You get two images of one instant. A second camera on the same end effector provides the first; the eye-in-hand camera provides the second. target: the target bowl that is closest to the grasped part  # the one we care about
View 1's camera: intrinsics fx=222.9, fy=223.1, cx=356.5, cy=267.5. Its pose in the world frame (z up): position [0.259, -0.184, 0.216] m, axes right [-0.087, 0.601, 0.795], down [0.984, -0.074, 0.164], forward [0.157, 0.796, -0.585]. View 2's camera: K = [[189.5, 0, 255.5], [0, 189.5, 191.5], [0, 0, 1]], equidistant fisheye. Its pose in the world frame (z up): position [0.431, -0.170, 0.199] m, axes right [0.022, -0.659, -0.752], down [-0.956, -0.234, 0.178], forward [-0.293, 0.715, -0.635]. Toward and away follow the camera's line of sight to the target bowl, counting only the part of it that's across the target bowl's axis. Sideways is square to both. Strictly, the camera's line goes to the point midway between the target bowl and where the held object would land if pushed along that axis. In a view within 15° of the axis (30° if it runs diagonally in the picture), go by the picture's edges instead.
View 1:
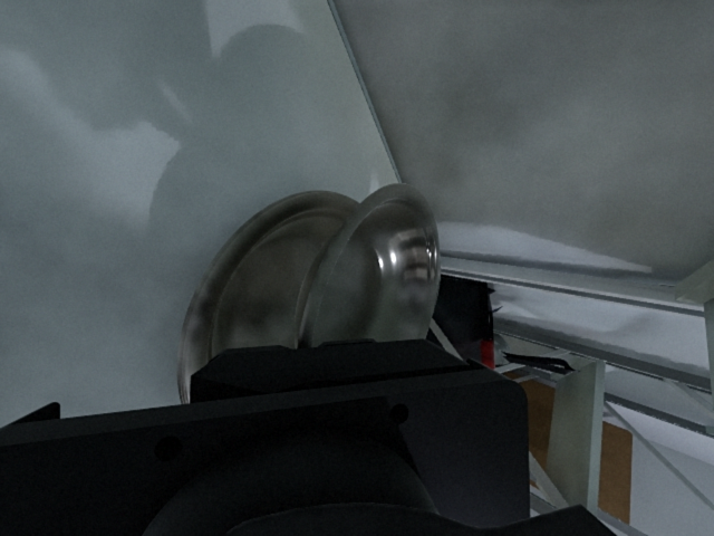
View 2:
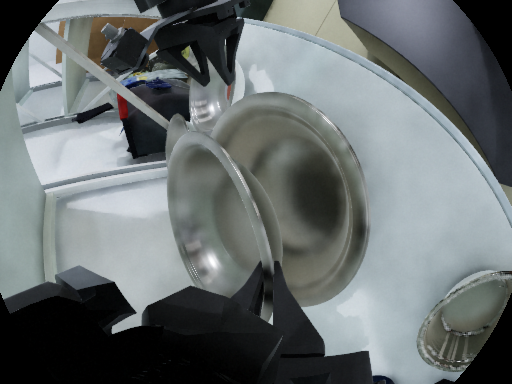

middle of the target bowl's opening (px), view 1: (331, 320)
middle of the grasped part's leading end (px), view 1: (348, 297)
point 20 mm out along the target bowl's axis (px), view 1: (346, 327)
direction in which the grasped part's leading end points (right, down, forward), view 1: [-0.79, -0.17, 0.59]
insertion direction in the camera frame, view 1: [-0.79, -0.16, 0.58]
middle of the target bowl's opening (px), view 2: (254, 210)
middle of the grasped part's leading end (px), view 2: (240, 225)
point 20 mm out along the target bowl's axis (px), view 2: (239, 214)
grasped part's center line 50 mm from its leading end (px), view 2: (203, 237)
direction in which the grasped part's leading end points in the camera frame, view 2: [0.75, -0.17, 0.64]
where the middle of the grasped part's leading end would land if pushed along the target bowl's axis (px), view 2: (245, 224)
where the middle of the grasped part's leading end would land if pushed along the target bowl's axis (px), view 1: (343, 295)
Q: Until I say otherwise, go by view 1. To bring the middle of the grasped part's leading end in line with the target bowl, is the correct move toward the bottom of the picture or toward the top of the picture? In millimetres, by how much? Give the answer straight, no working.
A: down, 28.3 mm
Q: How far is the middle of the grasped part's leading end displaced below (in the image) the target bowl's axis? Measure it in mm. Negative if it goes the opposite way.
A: -28.3
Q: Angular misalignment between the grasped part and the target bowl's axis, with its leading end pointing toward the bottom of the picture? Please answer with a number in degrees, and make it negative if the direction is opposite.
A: -1
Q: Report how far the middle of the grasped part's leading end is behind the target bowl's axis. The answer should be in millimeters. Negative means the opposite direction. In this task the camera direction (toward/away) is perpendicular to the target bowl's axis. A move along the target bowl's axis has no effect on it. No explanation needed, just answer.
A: 4.9
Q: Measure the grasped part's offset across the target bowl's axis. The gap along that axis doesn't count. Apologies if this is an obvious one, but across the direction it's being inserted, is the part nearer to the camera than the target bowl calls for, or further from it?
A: further
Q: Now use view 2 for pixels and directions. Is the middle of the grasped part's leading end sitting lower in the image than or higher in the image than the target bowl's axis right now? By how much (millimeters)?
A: lower, 11.8 mm
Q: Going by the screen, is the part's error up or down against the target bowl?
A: The error is down on the screen.
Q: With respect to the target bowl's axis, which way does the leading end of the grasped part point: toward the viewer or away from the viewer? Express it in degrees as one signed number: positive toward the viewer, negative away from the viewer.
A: -1
